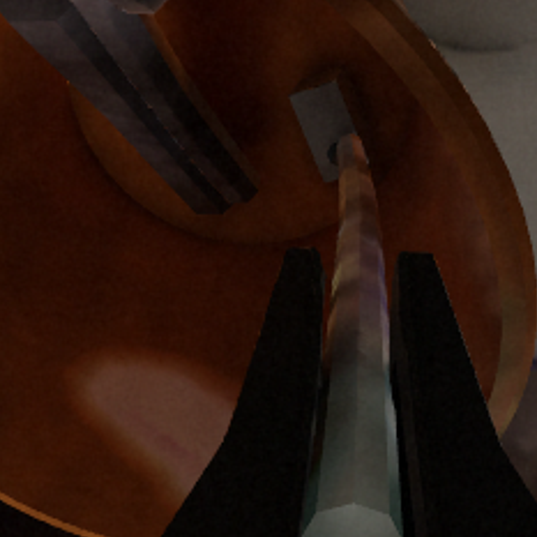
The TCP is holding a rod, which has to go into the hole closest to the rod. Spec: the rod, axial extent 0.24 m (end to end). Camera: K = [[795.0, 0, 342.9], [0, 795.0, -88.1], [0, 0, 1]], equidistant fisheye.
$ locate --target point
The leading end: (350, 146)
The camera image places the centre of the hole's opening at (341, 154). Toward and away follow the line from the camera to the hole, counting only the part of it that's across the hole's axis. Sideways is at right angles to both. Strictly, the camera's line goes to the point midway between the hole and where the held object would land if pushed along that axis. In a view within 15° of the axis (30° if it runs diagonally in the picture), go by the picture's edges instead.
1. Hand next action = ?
Tilt the rod's back end 3.6° left and 11.3° away from the camera, pivoting on its leading end. Shift the rod 2.0 mm left and 6.2 mm away from the camera. Then guide it straight in.
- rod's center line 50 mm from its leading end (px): (350, 172)
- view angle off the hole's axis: 21.7°
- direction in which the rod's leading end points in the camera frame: [0.01, 0.12, 0.99]

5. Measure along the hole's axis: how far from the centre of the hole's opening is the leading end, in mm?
Can't tell exactly at this size: roughly 0 to 8 mm. A closer look would help.
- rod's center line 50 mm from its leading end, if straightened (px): (330, 195)
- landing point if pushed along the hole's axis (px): (351, 143)
